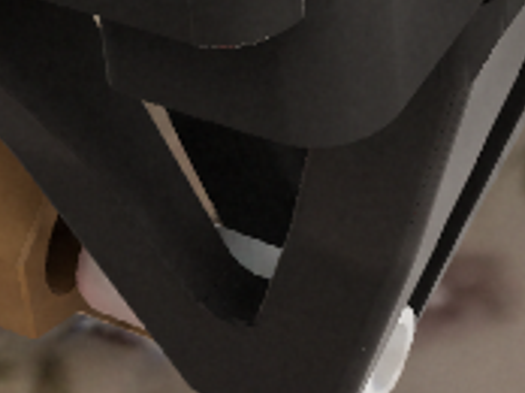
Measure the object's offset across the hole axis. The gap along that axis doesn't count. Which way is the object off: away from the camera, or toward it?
away
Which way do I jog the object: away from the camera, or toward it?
toward
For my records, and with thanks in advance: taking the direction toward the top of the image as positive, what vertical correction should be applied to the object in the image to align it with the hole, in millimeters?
+0.8 mm
